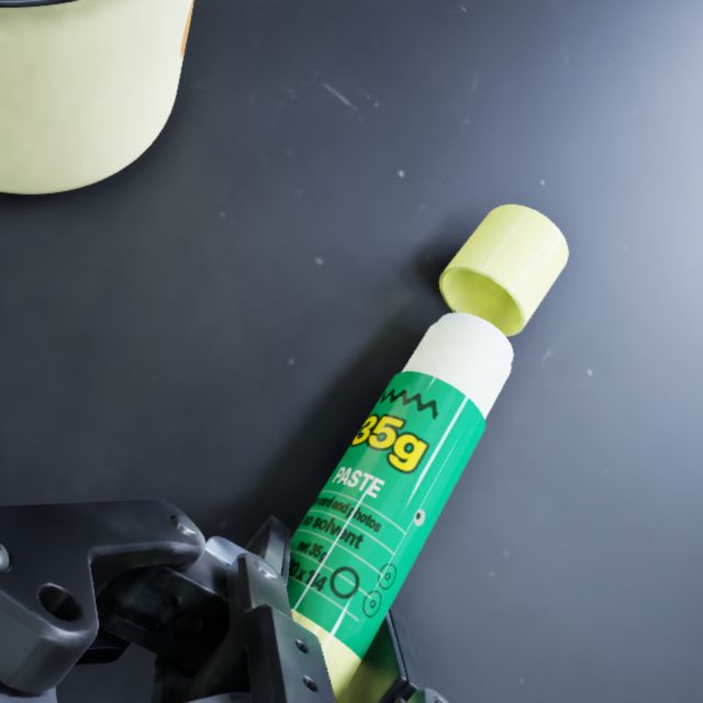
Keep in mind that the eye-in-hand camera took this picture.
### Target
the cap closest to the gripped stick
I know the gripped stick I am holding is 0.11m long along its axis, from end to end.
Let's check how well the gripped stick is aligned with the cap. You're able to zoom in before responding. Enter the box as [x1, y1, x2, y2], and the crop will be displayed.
[200, 200, 630, 630]
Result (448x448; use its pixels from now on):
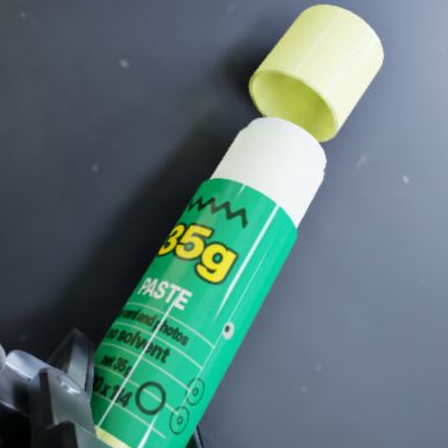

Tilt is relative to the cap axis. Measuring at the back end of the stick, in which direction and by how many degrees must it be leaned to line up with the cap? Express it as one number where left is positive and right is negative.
+4°

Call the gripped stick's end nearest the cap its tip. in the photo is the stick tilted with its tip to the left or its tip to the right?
left

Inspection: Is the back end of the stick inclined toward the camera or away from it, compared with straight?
The back end is inclined 3° toward the camera.

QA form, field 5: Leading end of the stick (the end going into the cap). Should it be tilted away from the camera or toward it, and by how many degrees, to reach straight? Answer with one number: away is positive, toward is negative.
-3°

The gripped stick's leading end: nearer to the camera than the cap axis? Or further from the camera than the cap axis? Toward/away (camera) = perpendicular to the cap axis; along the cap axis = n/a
nearer

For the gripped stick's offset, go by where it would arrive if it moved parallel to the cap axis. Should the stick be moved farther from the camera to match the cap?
Yes
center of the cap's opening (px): (292, 107)
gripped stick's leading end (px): (286, 145)
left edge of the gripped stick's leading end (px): (249, 123)
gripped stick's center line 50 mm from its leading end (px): (203, 288)
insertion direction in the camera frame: [0.57, -0.72, 0.38]
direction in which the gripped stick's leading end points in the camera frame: [0.51, -0.74, 0.44]
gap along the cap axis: 12.8 mm
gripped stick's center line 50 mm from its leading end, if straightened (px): (189, 283)
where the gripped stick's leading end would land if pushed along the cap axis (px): (308, 114)
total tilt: 5 deg
